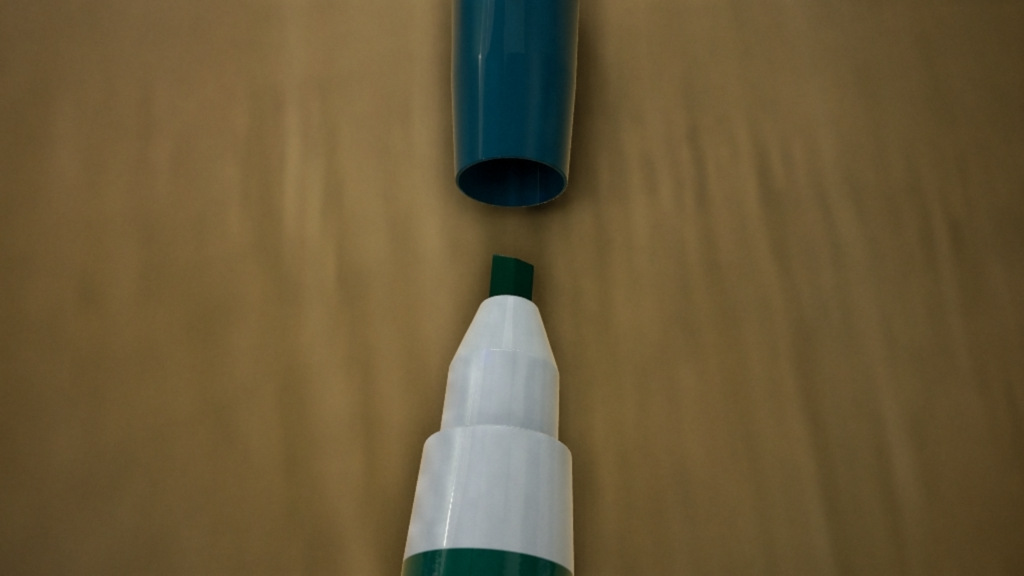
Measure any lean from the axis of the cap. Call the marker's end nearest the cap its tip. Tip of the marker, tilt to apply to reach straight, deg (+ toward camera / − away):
6.3°
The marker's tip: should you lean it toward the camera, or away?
toward
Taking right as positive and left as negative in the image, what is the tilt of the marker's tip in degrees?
3.0°
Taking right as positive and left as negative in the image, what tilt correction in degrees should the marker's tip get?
-3.0°
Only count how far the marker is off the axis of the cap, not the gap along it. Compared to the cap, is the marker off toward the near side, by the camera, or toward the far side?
Toward the near side, 5 mm.
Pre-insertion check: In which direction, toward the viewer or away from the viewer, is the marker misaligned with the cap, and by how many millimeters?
Toward the viewer, 5 mm
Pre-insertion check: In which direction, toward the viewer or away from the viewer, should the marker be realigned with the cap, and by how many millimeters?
Away from the viewer, 5 mm
